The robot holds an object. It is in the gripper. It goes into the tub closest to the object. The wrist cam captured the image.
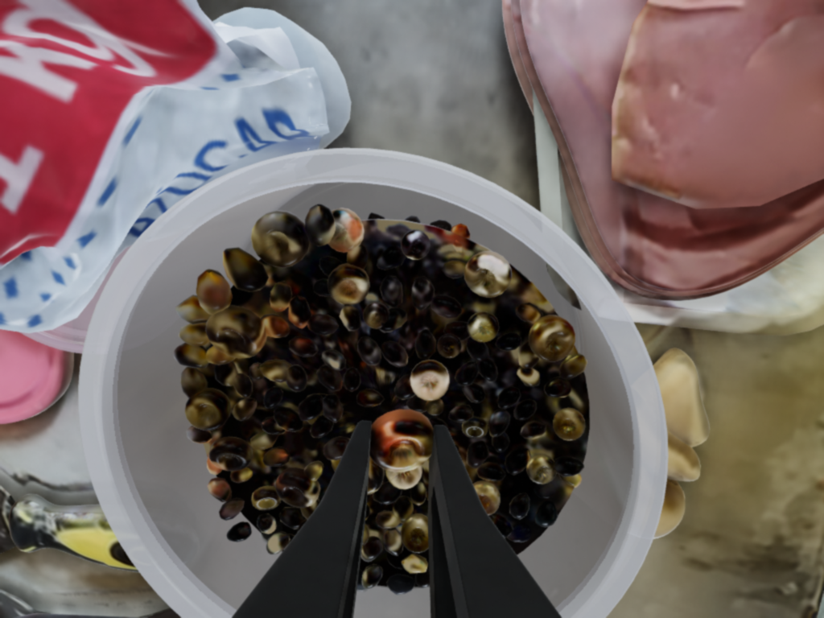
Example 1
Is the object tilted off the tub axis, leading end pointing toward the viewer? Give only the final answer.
yes

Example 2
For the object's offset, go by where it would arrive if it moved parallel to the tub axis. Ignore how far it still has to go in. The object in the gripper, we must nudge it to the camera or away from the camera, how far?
Away from the camera, 31 mm.

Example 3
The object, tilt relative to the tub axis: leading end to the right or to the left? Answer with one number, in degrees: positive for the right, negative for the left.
-20
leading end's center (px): (399, 429)
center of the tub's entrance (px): (356, 463)
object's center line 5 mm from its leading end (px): (401, 443)
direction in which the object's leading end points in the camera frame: [-0.13, -0.55, 0.83]
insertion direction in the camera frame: [0.13, -0.25, 0.96]
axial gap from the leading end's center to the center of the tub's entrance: 26 mm
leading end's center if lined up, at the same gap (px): (336, 511)
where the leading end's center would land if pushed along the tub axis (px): (411, 391)
